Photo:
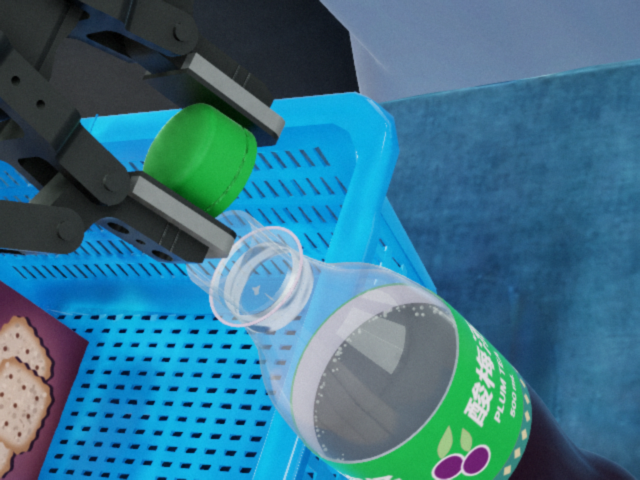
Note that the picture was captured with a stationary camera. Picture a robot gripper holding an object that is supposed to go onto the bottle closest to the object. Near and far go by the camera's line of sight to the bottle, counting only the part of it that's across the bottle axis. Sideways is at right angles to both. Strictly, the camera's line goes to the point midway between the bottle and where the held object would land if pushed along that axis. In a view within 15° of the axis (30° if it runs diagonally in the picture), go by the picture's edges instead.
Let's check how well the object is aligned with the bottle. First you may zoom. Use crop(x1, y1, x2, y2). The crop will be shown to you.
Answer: crop(80, 40, 360, 320)
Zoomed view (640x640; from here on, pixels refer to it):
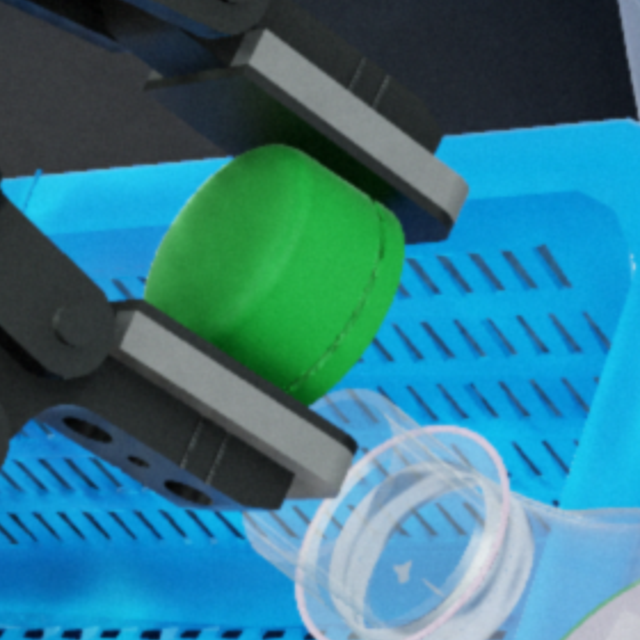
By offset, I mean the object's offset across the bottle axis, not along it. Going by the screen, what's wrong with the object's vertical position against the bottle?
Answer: It's high
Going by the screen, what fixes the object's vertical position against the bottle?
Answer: Bring it lower
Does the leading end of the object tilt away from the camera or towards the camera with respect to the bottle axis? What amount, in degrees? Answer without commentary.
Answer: towards, 10 deg
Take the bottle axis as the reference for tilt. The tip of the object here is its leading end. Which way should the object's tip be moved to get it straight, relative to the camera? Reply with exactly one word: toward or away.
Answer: away
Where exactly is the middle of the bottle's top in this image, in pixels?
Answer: [322, 475]
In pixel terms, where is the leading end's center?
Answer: [318, 312]
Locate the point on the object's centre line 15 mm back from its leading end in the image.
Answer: [228, 251]
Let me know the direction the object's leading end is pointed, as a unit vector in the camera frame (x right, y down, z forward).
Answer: [0.70, 0.48, 0.53]
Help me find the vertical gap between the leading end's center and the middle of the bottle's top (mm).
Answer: 11.3 mm
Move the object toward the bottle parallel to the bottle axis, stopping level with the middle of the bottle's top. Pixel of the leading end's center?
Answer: [372, 358]
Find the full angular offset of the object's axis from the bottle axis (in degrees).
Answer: 11 deg
